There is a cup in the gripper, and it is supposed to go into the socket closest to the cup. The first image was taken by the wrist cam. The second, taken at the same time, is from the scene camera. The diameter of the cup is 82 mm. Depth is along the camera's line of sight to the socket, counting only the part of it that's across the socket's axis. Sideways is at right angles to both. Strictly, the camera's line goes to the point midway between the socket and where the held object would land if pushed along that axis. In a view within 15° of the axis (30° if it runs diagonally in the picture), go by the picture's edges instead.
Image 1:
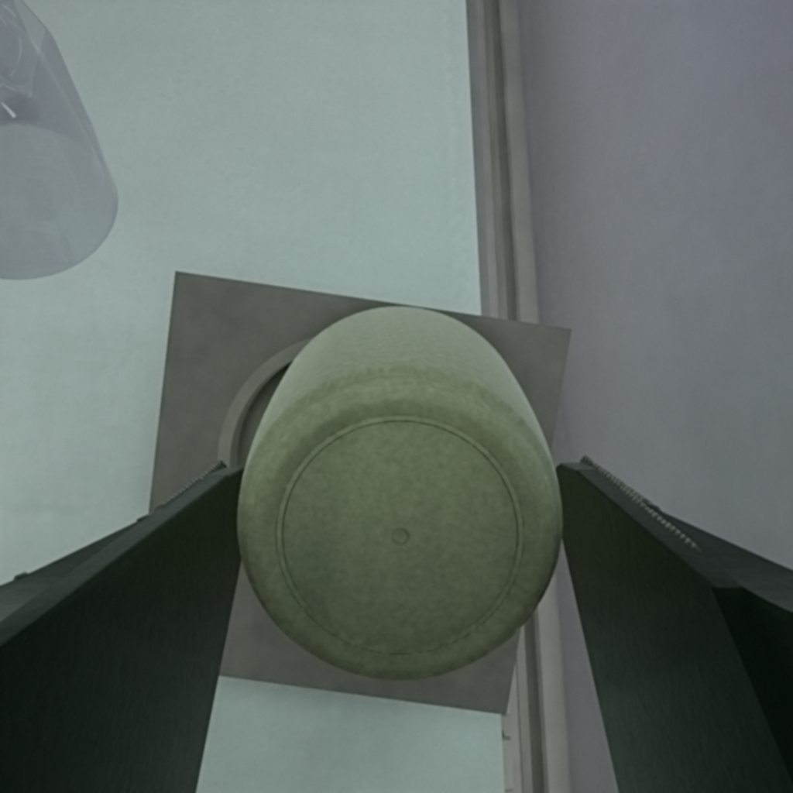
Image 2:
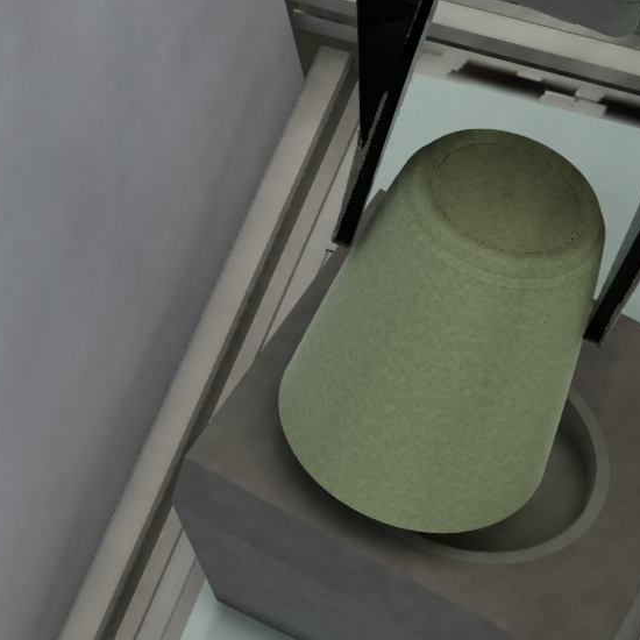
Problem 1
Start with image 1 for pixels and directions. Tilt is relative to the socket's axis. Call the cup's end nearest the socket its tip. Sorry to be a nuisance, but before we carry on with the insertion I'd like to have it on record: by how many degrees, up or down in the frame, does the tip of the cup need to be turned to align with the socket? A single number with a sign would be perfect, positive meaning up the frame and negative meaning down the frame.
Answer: -1.6°

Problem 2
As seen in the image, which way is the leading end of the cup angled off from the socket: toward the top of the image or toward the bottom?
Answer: top

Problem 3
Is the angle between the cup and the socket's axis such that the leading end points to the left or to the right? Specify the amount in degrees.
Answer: 0.2 degrees right

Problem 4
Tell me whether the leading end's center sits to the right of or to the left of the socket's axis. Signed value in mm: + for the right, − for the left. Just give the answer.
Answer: 16.3

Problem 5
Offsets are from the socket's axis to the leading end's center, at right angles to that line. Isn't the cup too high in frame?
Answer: Yes

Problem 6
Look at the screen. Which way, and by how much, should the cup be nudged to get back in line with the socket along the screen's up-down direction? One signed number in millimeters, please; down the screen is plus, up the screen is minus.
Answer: +12.5 mm
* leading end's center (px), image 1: [398, 435]
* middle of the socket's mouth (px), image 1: [350, 466]
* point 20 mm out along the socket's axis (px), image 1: [346, 479]
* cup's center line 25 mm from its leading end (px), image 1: [398, 451]
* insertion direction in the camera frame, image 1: [0.00, -0.09, 1.00]
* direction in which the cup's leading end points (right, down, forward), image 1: [0.00, -0.12, 0.99]
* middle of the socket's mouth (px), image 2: [464, 441]
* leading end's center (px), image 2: [412, 424]
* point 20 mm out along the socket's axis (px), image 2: [482, 399]
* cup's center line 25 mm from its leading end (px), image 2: [435, 369]
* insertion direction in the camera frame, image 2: [-0.19, 0.62, 0.76]
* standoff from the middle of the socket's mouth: 11.9 mm
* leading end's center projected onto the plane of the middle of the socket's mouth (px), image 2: [402, 449]
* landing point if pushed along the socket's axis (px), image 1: [398, 429]
